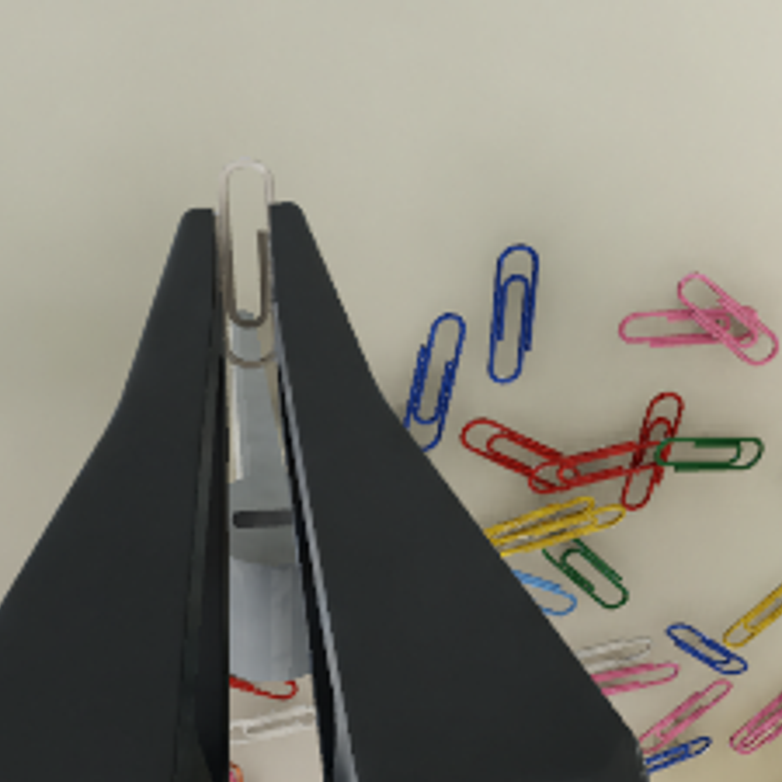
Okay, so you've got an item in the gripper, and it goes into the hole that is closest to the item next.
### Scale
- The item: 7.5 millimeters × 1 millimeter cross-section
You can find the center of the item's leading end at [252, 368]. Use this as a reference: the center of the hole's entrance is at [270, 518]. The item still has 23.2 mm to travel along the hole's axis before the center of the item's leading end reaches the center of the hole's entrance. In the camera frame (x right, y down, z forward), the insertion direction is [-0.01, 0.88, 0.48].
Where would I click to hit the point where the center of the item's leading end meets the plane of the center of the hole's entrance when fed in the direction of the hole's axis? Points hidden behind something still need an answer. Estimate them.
[254, 519]
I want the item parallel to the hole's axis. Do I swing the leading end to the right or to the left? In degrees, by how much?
3 degrees left
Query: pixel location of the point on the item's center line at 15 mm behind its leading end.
[245, 257]
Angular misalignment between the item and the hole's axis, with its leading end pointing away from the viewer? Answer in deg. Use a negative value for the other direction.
0
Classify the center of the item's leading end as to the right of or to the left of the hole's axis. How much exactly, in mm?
2.1 mm left
